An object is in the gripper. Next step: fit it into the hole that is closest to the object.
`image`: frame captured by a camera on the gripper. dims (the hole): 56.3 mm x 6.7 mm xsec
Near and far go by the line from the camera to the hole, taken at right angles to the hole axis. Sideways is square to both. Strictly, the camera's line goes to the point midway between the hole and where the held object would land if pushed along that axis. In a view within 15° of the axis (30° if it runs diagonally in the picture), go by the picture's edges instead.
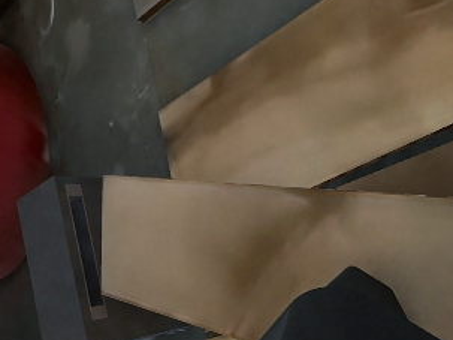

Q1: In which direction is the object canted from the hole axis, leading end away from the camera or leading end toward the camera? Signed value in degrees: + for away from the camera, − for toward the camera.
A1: 14
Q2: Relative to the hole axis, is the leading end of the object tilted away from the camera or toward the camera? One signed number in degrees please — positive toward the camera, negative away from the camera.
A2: -14
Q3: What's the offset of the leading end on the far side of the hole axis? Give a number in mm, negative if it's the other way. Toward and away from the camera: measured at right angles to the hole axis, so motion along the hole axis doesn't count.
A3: -4.6
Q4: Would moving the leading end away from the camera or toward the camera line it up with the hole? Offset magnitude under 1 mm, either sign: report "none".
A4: Away
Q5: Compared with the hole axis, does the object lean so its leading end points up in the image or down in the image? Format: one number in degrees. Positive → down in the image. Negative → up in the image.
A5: -19
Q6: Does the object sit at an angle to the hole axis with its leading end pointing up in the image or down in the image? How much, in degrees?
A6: 19 degrees up
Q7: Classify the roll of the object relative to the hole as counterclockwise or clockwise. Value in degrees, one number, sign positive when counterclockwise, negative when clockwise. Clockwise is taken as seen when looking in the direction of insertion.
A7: -1
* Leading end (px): [106, 234]
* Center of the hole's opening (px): [86, 249]
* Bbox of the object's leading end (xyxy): [100, 174, 113, 293]
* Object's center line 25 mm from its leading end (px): [135, 240]
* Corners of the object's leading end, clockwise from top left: [102, 174], [113, 174], [110, 292], [100, 293]
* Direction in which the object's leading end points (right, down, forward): [-0.78, -0.07, 0.63]
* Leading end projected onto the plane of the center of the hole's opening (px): [76, 250]
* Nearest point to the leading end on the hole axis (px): [116, 234]
